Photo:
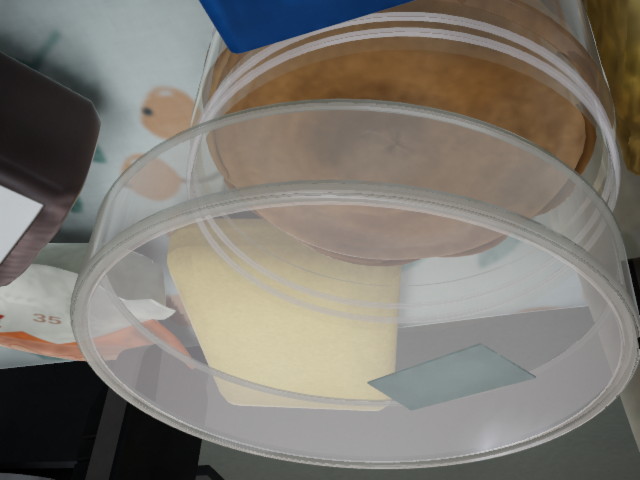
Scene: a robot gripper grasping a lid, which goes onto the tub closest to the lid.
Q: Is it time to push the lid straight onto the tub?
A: Not yet. Move the lid 0.73 cm right and 0.72 cm away from the camera. Then guide it straight on.
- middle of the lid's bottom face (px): (352, 291)
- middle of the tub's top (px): (396, 209)
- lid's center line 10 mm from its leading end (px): (349, 345)
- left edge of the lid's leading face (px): (103, 282)
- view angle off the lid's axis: 57°
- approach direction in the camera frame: [0.07, -0.78, 0.63]
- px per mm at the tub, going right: 5.3
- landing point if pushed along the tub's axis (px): (357, 183)
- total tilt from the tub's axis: 2°
